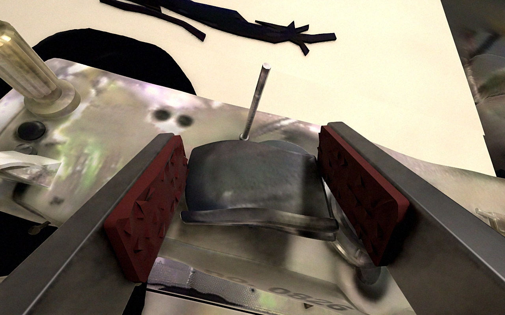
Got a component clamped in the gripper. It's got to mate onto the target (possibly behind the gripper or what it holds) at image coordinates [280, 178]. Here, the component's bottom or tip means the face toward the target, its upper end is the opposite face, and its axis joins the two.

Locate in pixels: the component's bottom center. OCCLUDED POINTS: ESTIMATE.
(256, 183)

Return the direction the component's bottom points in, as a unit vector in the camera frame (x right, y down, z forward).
[0.03, 0.49, 0.87]

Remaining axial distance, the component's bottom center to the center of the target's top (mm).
14 mm

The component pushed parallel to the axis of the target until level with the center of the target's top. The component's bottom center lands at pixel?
(250, 193)

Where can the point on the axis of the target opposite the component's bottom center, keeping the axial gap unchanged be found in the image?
(292, 165)

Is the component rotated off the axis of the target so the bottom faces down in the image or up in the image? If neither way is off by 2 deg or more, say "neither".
Down

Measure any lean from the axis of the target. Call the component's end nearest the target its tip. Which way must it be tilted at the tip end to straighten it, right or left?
left

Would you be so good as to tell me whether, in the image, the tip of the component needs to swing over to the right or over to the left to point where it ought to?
It needs to swing 12° over to the left.

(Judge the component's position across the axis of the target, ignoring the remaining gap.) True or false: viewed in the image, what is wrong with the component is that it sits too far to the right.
False

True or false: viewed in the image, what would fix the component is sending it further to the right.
True

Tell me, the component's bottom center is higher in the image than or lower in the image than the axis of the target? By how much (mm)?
7 mm lower

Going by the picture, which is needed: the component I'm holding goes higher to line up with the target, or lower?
higher
